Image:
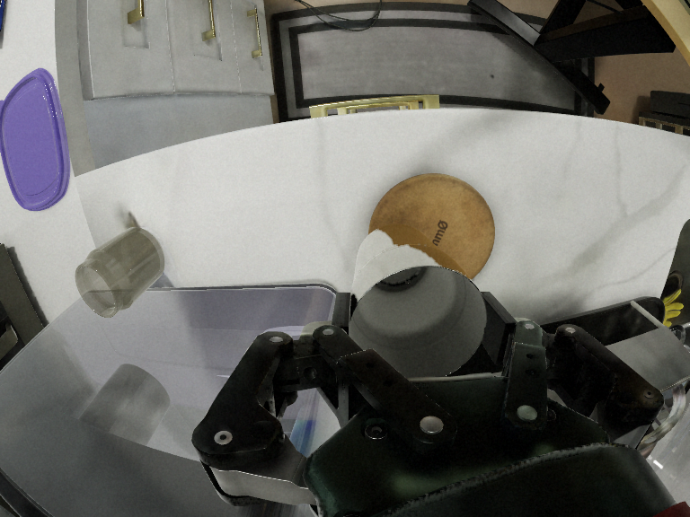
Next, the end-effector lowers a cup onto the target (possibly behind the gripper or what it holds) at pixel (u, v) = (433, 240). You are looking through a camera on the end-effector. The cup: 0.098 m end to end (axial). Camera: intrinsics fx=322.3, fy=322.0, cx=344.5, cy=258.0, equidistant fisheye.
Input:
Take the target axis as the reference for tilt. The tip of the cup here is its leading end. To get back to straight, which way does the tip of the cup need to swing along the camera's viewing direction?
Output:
Toward the camera
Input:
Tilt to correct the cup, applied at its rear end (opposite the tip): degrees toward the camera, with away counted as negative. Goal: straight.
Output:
-3.9°
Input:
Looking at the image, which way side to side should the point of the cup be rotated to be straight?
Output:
Right
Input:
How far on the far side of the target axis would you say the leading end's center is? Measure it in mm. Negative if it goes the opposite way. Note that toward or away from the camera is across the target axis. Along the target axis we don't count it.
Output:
+3
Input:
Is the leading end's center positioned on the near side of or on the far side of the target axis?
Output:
far side
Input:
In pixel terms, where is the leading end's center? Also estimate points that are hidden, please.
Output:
(394, 257)
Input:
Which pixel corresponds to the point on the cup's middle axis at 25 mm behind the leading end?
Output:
(398, 271)
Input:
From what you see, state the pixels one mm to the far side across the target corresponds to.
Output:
1.2
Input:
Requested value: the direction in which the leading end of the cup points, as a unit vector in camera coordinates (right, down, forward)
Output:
[0.01, -0.36, 0.93]
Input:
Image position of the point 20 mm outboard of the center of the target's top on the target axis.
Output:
(437, 251)
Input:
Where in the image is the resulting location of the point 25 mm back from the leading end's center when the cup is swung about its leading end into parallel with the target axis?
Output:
(394, 274)
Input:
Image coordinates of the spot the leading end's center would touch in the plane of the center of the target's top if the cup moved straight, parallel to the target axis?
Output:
(393, 251)
